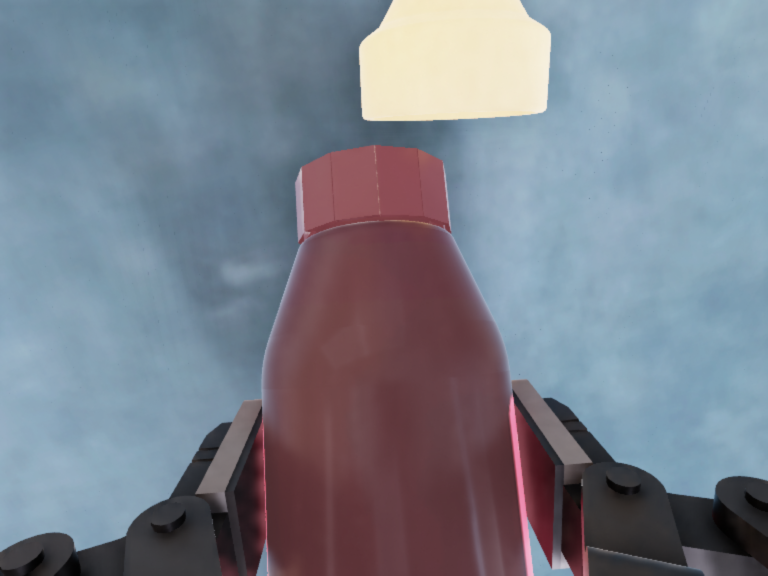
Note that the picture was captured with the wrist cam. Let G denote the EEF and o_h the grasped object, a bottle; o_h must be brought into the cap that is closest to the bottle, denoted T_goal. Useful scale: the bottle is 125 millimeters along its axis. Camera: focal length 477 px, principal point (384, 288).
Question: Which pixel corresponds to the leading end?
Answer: (371, 179)
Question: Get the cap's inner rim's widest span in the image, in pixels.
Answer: 163
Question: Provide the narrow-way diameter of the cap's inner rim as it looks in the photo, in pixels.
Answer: 7
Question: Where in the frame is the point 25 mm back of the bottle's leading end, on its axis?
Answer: (378, 278)
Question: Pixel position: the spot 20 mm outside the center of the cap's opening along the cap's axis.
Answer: (451, 200)
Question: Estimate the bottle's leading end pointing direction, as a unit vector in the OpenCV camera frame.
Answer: [-0.07, -0.98, 0.16]
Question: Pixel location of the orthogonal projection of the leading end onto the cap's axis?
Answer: (451, 176)
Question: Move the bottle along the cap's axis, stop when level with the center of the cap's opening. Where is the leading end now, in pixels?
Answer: (368, 119)
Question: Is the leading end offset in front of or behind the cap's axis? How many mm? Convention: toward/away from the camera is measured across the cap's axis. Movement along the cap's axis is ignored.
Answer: Hard to tell from this view: probably between 6.0 mm in front and 5.0 mm behind. I'd look again from closer, or from another side.
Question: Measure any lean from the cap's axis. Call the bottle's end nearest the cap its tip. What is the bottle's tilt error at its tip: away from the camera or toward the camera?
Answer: The tip is off by 26° away from the camera.
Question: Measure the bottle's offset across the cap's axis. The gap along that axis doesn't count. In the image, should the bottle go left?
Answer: No
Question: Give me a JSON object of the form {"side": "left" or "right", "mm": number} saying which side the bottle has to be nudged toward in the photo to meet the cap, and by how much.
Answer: {"side": "right", "mm": 19.9}
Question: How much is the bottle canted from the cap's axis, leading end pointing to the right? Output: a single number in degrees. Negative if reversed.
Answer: -4
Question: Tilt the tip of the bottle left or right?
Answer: Right
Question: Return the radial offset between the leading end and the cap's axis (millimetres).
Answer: 20.0
